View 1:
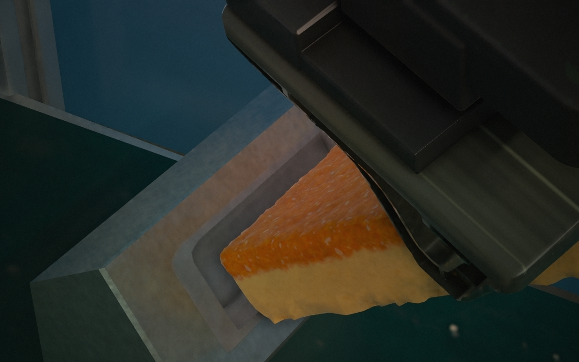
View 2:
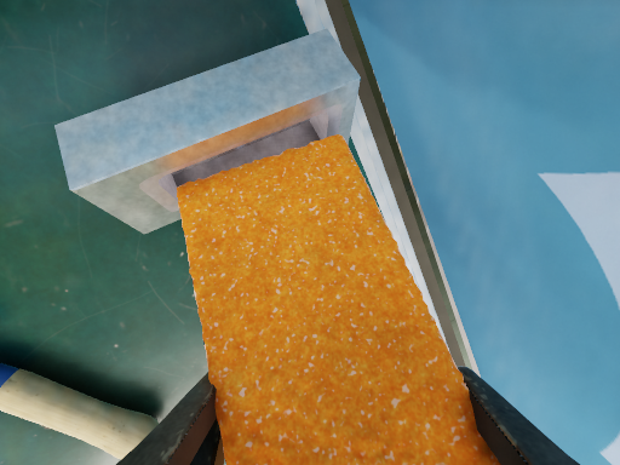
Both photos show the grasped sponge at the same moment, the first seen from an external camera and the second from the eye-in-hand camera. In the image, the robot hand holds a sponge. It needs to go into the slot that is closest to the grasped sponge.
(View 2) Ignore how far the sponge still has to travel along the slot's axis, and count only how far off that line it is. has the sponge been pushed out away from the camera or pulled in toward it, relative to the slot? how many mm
pushed out away from the camera, 3 mm
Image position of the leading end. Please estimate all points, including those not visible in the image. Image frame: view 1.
(325, 208)
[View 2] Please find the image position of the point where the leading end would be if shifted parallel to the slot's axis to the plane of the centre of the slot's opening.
(259, 160)
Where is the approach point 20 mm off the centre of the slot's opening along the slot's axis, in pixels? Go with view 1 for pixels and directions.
(354, 199)
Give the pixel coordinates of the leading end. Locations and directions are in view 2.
(265, 171)
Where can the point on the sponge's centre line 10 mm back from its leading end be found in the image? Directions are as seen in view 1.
(349, 202)
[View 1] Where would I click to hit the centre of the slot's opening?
(297, 211)
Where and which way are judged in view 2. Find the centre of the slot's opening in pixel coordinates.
(251, 160)
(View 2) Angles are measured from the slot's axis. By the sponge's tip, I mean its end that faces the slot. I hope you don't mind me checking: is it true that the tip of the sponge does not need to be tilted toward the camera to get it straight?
No
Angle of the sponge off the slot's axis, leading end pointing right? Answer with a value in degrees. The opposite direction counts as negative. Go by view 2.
+6
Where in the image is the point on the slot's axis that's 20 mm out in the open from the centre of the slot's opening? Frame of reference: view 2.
(270, 200)
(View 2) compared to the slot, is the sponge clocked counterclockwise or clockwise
counterclockwise
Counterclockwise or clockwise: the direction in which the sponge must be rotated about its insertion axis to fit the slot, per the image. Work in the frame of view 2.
clockwise
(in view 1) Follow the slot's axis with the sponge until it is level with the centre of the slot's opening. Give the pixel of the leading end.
(308, 212)
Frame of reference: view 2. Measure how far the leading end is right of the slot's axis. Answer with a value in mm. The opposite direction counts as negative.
+3
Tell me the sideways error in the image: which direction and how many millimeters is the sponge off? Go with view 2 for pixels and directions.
Right, 3 mm
